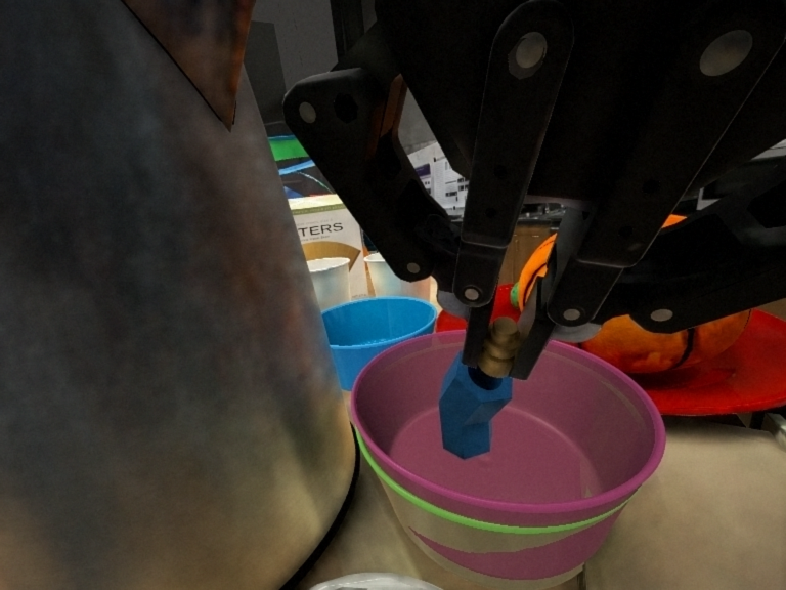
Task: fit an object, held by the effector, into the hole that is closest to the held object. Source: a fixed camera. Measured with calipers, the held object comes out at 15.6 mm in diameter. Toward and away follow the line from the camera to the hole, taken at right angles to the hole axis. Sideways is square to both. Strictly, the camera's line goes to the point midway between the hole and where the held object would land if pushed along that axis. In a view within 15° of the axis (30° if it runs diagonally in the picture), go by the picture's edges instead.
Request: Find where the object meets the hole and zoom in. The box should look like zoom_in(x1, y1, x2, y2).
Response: zoom_in(450, 310, 560, 420)
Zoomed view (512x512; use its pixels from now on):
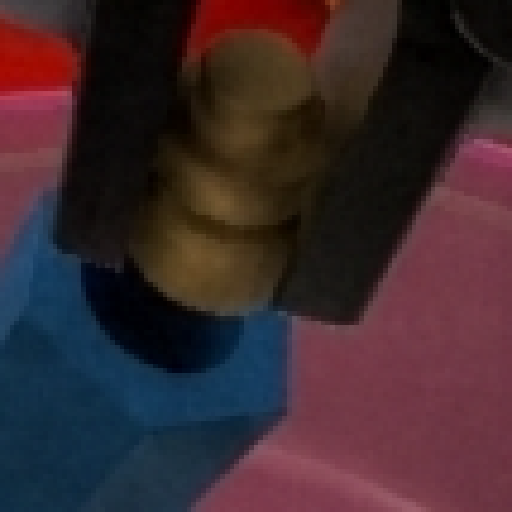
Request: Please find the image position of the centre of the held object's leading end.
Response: (211, 236)
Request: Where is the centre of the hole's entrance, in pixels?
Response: (162, 293)
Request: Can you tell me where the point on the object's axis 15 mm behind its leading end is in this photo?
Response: (240, 139)
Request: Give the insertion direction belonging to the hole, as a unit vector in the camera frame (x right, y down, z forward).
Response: [-0.18, 0.69, 0.71]
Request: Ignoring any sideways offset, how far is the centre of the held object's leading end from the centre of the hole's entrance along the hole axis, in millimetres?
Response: 14.3 mm
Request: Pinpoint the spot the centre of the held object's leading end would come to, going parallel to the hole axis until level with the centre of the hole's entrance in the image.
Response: (149, 315)
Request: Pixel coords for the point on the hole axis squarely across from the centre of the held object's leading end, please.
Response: (224, 214)
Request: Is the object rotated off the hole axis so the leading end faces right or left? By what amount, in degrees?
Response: 11° right
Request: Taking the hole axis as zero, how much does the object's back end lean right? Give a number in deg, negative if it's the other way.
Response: -11
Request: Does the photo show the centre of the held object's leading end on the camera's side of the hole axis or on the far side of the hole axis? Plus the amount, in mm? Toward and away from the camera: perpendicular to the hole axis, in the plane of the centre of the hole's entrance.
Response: 3.2 mm to the camera's side
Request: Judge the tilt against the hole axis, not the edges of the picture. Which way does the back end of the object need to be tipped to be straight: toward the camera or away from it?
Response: The back end needs to be tipped away from the camera.
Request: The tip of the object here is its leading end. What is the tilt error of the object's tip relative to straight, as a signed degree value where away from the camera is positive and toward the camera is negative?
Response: +11°
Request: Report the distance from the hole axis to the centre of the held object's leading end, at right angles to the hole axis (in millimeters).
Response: 3.2
